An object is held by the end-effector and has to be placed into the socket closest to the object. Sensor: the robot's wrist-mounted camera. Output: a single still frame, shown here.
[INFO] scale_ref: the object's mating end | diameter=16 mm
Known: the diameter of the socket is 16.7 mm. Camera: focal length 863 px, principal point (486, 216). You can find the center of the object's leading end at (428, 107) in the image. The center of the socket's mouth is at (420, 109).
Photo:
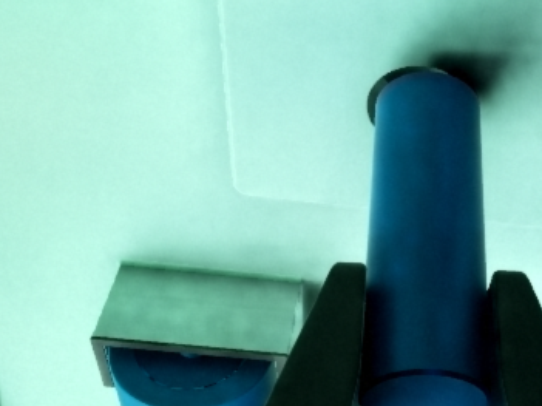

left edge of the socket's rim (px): (367, 104)
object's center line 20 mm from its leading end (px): (426, 209)
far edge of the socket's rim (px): (416, 149)
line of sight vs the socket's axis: 39 degrees
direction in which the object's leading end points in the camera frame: [-0.03, -0.79, 0.61]
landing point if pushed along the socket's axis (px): (429, 93)

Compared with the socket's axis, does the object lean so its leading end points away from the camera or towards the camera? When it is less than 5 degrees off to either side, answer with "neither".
towards

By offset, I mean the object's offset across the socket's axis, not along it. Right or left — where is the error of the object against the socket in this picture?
Right

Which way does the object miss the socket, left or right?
right

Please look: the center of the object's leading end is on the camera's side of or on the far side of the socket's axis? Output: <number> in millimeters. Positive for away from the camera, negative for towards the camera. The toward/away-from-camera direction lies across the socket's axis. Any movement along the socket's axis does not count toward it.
-3.5

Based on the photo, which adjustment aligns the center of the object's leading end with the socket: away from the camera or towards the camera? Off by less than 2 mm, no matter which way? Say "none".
away

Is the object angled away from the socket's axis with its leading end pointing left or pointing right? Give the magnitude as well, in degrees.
3 degrees left
